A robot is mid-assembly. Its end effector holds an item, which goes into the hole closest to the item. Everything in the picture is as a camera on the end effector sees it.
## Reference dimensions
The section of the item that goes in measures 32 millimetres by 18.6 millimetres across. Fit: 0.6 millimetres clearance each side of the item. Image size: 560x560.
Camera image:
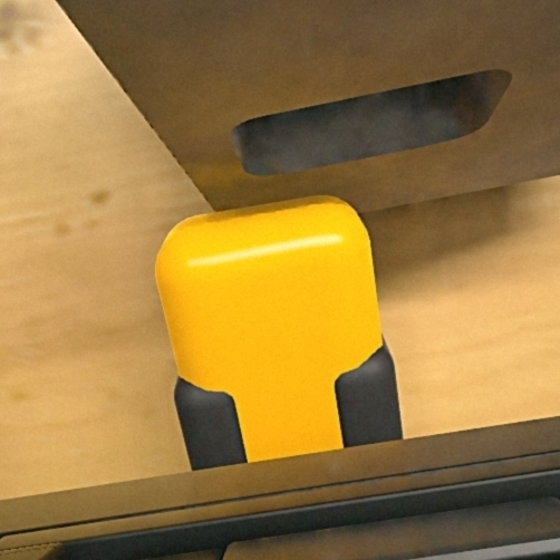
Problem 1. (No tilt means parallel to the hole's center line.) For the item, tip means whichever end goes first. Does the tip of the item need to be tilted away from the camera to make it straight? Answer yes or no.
yes

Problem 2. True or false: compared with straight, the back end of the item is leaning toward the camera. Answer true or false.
false

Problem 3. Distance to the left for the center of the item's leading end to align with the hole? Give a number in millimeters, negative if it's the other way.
-16.4

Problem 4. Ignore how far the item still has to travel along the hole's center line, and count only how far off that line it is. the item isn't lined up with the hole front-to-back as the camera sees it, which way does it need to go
forward, toward the camera

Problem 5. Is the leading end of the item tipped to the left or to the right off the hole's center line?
Right

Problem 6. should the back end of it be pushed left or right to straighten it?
right

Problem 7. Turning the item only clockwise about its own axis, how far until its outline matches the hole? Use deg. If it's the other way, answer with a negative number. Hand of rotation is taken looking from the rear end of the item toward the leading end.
-2

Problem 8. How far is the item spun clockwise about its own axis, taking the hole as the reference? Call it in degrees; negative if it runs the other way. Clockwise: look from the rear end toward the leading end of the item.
2

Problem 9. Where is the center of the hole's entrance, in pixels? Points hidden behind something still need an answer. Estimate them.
[365, 130]

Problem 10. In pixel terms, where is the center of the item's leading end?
[254, 211]

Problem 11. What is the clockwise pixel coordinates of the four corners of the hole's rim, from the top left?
[222, 124], [522, 62], [479, 135], [248, 181]

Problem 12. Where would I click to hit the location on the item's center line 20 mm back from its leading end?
[278, 338]

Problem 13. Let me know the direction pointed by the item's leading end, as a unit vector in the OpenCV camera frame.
[-0.17, -0.94, -0.30]

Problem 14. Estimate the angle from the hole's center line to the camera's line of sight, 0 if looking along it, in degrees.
68°

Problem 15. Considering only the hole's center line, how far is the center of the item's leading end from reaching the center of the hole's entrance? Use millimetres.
5.3 mm

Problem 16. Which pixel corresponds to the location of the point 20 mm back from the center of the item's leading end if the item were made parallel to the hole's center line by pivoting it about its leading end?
[278, 354]

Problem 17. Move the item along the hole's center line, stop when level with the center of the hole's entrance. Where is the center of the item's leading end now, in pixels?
[249, 176]

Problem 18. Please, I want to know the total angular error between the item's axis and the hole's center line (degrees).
31°
